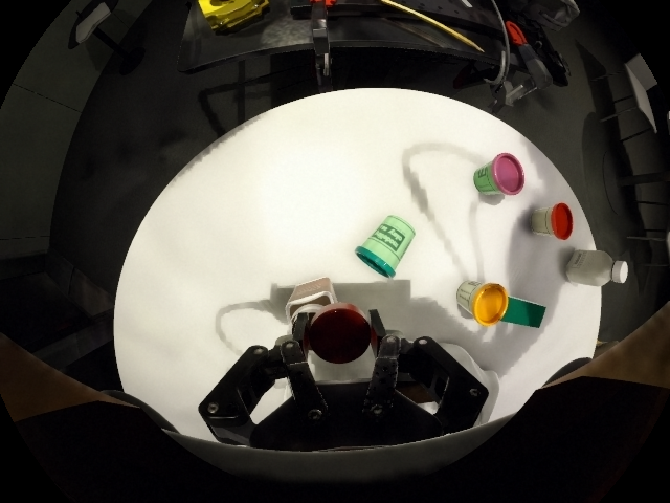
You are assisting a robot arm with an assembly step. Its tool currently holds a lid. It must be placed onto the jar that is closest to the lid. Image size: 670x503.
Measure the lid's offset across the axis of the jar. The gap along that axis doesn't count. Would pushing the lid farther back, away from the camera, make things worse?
No
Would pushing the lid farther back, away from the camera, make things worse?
No
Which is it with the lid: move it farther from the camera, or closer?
Move it farther from the camera, 4.1 mm.
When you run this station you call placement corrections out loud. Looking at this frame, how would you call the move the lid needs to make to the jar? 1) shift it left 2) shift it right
1
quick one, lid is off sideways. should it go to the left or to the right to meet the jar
to the left
